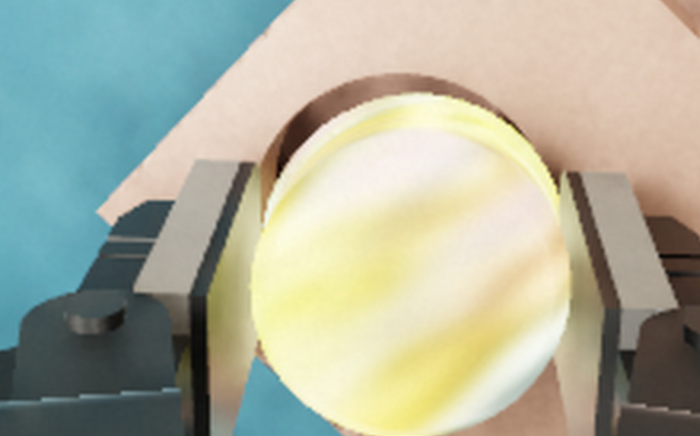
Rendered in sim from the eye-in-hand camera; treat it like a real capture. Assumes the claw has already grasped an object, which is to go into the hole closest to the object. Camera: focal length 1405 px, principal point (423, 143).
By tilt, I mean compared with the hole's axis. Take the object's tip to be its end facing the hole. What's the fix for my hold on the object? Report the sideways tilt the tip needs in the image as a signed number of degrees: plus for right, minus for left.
3.4°
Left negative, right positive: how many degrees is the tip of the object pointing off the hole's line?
-3.4°
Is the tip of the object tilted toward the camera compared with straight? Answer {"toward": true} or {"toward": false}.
{"toward": false}
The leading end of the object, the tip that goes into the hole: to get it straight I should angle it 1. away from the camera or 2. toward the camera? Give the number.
2
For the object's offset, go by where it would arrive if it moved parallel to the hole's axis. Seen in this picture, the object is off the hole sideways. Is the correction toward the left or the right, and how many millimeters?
Toward the left, 2 mm
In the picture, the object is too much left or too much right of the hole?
Too much right
